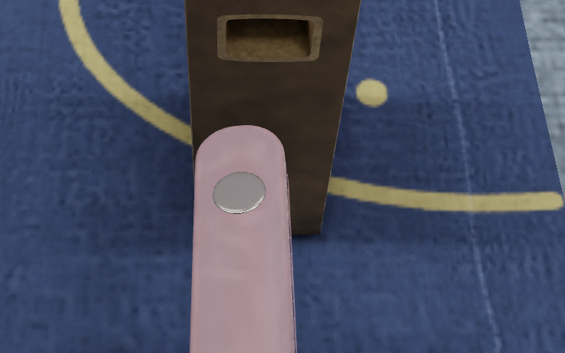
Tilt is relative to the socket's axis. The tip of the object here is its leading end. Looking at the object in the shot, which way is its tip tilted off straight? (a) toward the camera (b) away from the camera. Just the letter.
b

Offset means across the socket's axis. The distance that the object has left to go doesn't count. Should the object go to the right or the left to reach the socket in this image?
The right

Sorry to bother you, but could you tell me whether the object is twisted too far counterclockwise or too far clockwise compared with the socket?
Counterclockwise

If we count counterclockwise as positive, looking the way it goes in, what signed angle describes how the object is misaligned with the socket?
8°

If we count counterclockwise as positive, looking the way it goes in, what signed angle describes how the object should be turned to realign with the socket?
-8°
